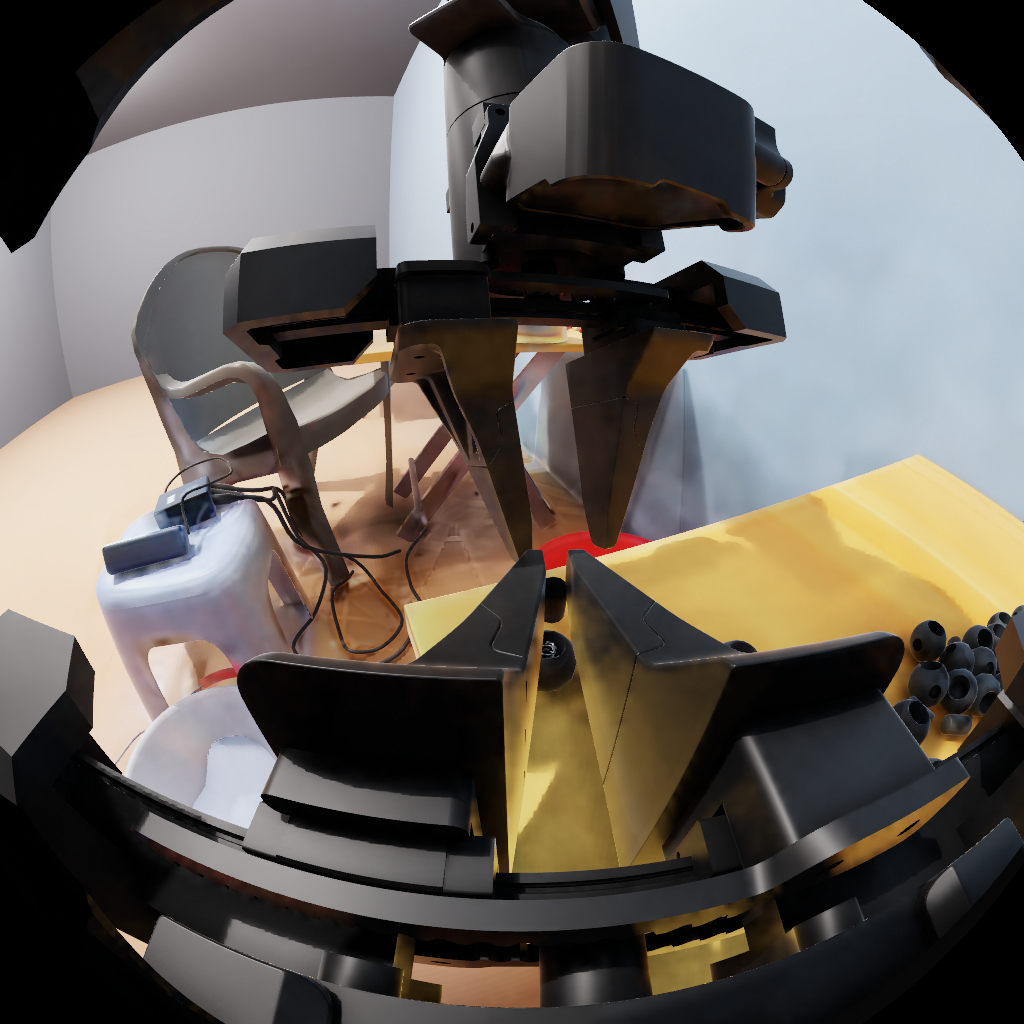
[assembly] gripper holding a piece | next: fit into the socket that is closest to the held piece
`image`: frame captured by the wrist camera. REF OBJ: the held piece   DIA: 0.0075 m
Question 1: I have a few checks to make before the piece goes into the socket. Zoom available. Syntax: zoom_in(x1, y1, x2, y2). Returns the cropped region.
zoom_in(490, 530, 640, 680)
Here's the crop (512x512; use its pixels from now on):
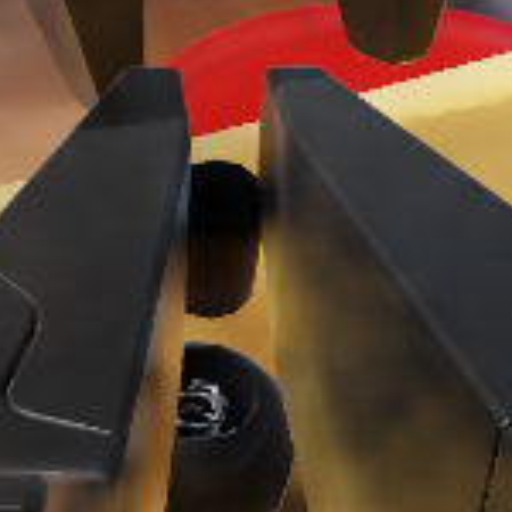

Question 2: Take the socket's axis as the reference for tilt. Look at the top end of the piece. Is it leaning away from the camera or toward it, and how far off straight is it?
Toward the camera, 14 degrees

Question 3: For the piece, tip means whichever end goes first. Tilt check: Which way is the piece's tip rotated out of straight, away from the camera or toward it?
The tip is rotated 14° away from the camera.

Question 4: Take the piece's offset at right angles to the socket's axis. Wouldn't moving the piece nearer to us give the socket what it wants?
Yes

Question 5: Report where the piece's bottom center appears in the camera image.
(208, 281)

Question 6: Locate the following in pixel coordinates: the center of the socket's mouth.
(199, 391)

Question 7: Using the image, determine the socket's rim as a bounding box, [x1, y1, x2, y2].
[142, 349, 255, 435]

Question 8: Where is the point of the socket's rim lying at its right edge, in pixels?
(256, 398)

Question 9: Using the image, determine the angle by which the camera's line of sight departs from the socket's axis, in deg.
41 deg

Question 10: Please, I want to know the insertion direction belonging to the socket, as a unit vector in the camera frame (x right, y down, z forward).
[-0.03, 0.85, 0.53]

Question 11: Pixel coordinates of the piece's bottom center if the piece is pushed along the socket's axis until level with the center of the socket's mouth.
(204, 309)

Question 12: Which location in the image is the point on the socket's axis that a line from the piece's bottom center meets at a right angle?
(203, 363)

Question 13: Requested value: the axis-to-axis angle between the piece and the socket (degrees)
14 deg
